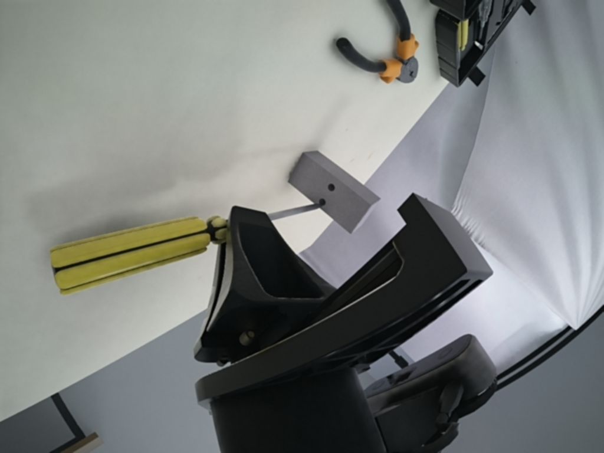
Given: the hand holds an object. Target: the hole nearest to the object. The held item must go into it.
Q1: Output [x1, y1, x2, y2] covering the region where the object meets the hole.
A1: [280, 150, 380, 250]
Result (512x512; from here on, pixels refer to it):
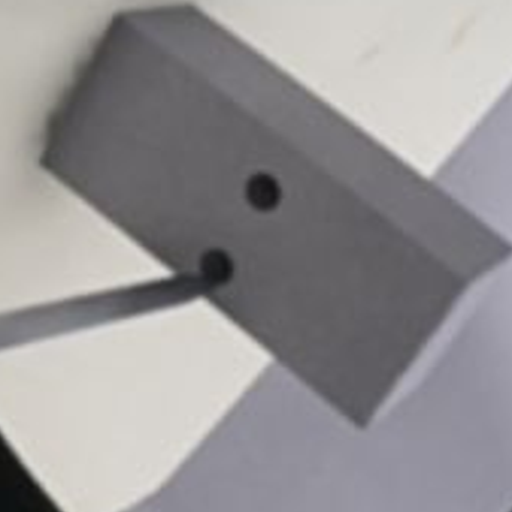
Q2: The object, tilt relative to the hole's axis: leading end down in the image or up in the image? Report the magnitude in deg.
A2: down, 7°
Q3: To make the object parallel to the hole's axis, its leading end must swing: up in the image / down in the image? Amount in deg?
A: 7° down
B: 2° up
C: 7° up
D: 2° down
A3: C
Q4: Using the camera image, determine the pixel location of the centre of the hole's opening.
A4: (216, 266)
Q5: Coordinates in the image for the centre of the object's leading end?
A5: (214, 282)
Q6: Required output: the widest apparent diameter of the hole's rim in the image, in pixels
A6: 39 px
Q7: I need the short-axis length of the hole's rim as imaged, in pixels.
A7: 33 px
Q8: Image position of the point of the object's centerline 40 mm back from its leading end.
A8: (47, 320)
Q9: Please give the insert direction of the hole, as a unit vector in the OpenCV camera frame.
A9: [0.53, -0.29, 0.79]
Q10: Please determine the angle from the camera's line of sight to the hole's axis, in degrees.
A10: 31°
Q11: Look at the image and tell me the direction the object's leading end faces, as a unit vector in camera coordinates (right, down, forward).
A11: [0.59, -0.19, 0.78]
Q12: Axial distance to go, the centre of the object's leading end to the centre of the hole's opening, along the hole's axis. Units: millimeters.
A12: 1.7 mm
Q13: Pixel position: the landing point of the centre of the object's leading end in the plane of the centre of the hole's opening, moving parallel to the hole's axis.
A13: (220, 279)
